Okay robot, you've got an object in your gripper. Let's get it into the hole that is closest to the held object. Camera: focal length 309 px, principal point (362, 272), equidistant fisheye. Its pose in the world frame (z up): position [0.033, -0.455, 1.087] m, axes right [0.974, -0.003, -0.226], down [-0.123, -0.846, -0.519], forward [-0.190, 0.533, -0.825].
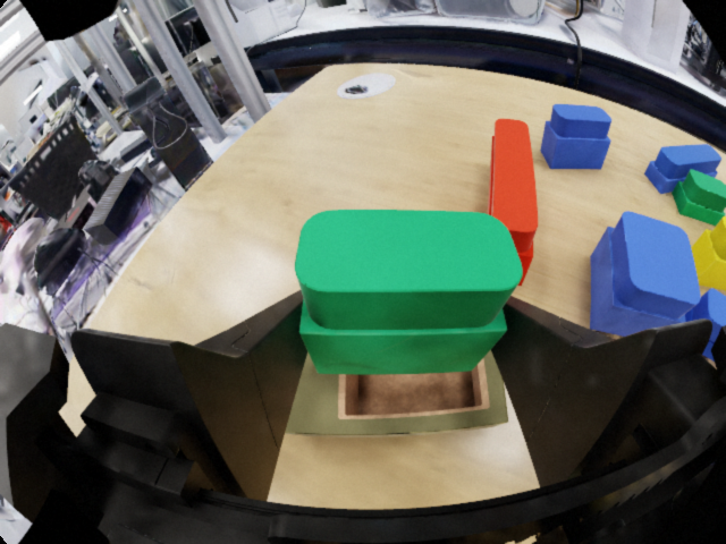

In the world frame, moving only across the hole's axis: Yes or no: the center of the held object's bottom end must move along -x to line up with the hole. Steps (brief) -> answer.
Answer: Move right ≈ 3.2 mm, along [1.00, 0.00, 0.00]
Move toward the bottom of the picture ≈ 9.8 mm, along [0.00, -1.00, 0.00]
x: 3.2 × 1.0 + 9.8 × 0.0 = 3.2 mm
Final answer: No
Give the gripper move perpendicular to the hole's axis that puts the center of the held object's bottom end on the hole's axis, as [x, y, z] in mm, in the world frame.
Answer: [3.2, -9.8, 0.0]
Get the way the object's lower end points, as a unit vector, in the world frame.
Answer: [-0.22, -0.08, -0.97]
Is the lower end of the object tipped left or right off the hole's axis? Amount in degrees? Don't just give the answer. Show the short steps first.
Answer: Lower end at (395, 338)
50 mm back along its center line: (408, 264)
If it were straight, that would be at (370, 278)
The difference has a component of 38.6 px right
At about 3.59 px/mm, that's 38.6 / 3.59 = 10.8 mm
Its top leans asin(10.8 / 50) = 12° that way, so its lower end points left
Final answer: Left, 12°
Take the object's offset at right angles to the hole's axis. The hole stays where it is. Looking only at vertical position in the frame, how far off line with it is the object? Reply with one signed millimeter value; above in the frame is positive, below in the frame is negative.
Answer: +9.8 mm
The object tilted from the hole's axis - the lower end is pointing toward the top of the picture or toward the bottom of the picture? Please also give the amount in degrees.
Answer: Down, 4°
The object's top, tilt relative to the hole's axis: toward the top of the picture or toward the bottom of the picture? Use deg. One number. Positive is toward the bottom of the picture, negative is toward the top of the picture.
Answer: -4
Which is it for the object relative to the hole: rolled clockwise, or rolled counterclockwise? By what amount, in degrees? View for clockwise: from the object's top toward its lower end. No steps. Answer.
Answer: 0°
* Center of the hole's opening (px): (410, 377)
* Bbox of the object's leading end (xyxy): [316, 305, 472, 373]
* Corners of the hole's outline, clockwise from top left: (346, 349), (473, 336), (482, 405), (345, 415)
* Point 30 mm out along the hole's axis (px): (404, 362)
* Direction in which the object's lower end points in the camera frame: [0.01, 0.60, 0.80]
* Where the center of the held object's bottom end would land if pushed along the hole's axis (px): (403, 359)
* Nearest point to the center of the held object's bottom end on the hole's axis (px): (404, 360)
